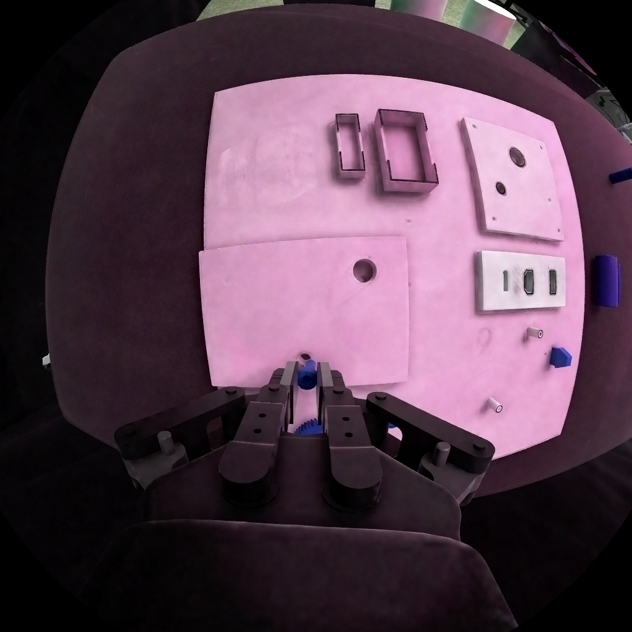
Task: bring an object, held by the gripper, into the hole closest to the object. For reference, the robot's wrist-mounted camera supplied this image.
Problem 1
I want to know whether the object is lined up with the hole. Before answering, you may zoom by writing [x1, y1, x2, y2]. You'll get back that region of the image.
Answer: [250, 320, 350, 420]
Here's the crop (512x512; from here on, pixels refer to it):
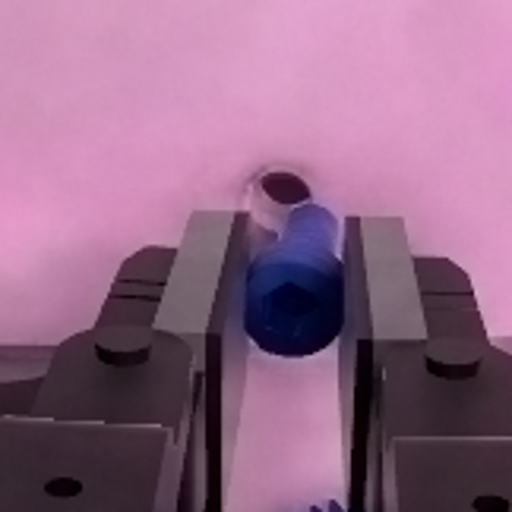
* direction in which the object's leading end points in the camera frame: [0.07, -0.17, 0.98]
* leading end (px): [311, 230]
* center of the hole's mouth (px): [280, 202]
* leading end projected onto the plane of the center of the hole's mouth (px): [313, 218]
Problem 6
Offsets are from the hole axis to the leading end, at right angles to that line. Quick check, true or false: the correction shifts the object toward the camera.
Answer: True
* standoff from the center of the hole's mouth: 5.3 mm
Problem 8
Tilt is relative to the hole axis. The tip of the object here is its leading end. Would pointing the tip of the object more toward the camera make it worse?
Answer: Yes
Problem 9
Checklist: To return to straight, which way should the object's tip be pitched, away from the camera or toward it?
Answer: The tip should be pitched 3° away from the camera.
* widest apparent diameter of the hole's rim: 61 px
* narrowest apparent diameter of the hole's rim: 58 px
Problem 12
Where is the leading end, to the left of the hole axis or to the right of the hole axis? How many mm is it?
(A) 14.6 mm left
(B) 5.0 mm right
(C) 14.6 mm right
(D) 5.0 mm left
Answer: B
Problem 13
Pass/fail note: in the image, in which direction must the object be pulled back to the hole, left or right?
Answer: Left
